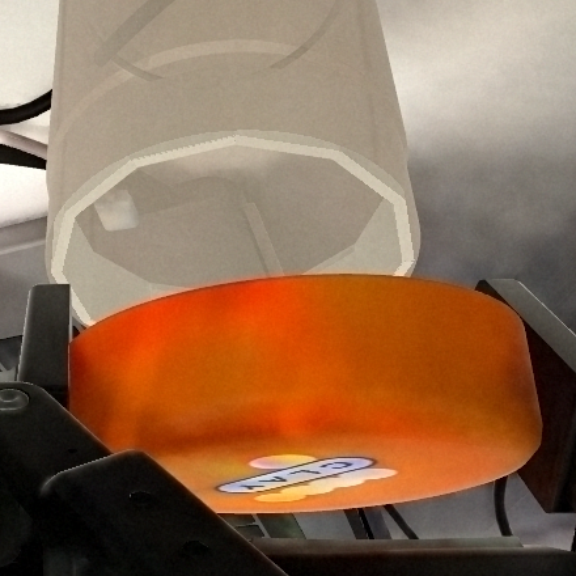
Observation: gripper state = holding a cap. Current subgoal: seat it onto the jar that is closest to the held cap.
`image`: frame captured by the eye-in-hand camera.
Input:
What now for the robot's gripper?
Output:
Tilt the cap's back end 15° towards the camera, pivoting on its leading end. Move the cap 7.7 mm left and 4.9 mm away from the camera. Then slide it straight on.
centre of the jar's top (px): (228, 266)
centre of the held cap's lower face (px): (282, 360)
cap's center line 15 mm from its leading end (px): (290, 452)
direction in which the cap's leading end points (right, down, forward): [-0.01, -0.94, 0.35]
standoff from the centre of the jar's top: 24.1 mm
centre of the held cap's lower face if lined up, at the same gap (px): (236, 379)
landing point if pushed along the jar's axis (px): (270, 245)
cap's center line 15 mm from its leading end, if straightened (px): (290, 443)
